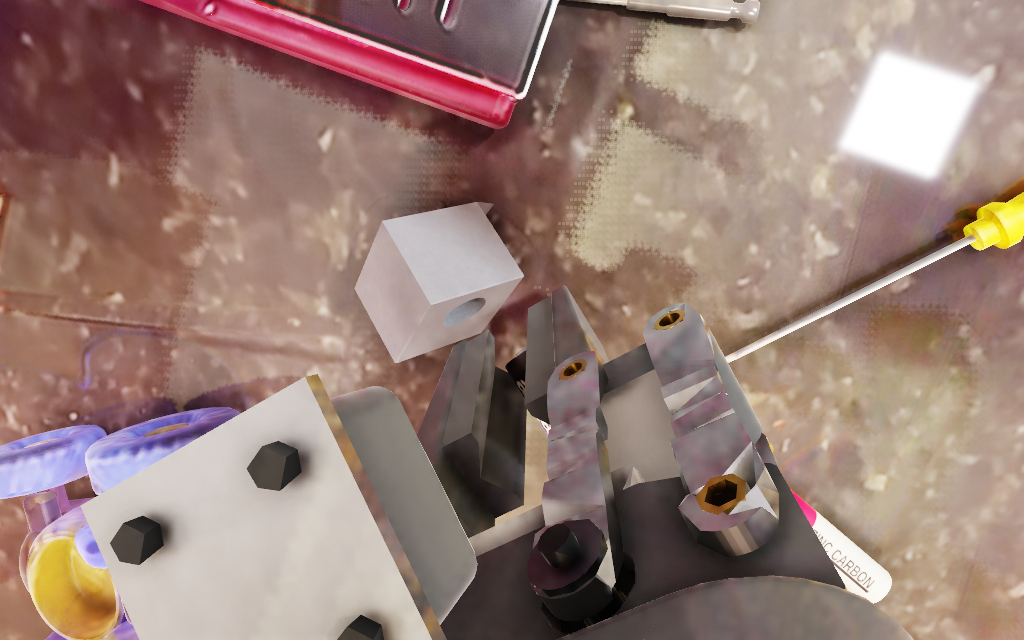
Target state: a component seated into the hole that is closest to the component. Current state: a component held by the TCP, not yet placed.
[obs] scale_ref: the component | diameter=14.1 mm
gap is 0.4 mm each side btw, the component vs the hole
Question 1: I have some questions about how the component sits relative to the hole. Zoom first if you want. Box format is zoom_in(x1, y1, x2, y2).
zoom_in(410, 220, 590, 400)
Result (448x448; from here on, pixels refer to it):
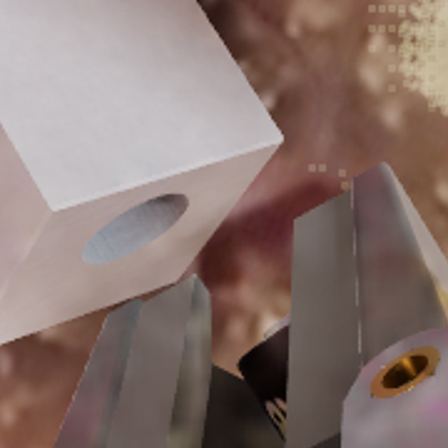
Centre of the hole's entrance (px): (135,229)
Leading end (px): (280,322)
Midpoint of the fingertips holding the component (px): (292,327)
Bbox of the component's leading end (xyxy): [230, 290, 329, 353]
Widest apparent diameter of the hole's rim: 122 px
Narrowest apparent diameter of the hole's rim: 39 px
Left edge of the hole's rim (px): (83,260)
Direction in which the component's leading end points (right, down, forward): [-0.53, -0.83, 0.15]
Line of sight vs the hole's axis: 71°
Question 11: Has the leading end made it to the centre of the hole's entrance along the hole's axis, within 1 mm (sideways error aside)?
No
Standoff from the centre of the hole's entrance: 20.6 mm
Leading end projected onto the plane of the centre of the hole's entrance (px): (191,178)
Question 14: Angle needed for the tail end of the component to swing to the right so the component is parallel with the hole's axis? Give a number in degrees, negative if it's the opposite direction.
-1
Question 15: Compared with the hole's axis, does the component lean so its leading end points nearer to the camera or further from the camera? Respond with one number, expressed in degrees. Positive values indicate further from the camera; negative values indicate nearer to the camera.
-7
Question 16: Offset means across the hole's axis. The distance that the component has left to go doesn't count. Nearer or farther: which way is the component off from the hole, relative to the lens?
Nearer
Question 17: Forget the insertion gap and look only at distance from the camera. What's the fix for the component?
Move it away from the camera.
